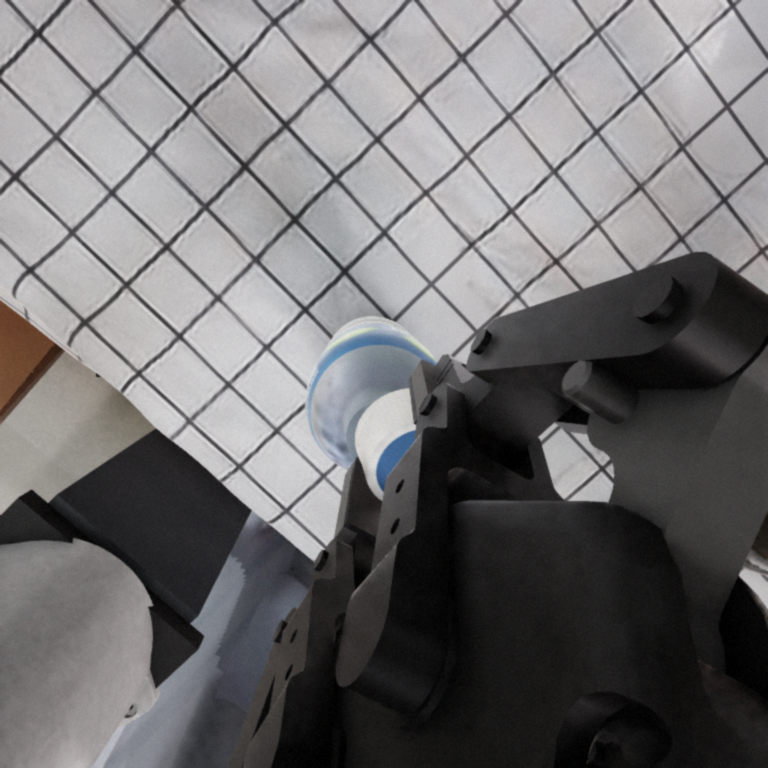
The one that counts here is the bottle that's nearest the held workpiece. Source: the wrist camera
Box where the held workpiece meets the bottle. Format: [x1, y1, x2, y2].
[340, 340, 520, 520]
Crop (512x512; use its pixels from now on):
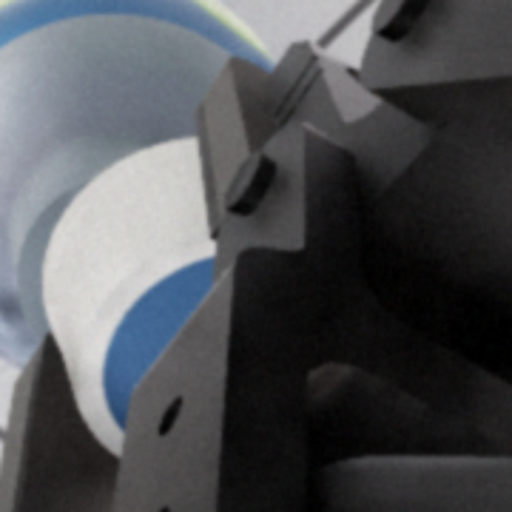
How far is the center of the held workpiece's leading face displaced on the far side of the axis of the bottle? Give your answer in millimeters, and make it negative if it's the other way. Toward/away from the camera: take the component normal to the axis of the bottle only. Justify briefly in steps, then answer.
Leading end at x=188, y=267, bottle at x=120, y=277
Gap along the axis ≈ 20.9 mm
Pushed straight on, it lands at x=173, y=220
Its miss has a component of 45.0 px to the near side
Scale that way ≈ 8.09 px/mm
Offset = 45.0 / 8.09 = 5.6 mm
So: -5.6
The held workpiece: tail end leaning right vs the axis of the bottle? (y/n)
Yes
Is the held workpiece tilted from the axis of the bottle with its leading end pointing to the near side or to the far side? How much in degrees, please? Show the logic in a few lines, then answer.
If it were straight, the held workpiece would be seen about 16° from end-on
It's seen about 35° from end-on
Its tail end leans 35 - 16 = 19° to the far side, so its leading end points to the near side
So: 19 degrees to the near side
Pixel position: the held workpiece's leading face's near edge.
x=167, y=140
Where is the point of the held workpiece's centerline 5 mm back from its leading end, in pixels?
x=199, y=293
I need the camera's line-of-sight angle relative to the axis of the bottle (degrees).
16
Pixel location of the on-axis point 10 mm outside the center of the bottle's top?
x=124, y=302
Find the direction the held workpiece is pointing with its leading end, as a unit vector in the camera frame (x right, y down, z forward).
[-0.20, -0.45, 0.87]
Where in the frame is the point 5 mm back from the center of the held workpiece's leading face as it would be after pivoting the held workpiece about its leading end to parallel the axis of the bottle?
x=192, y=281
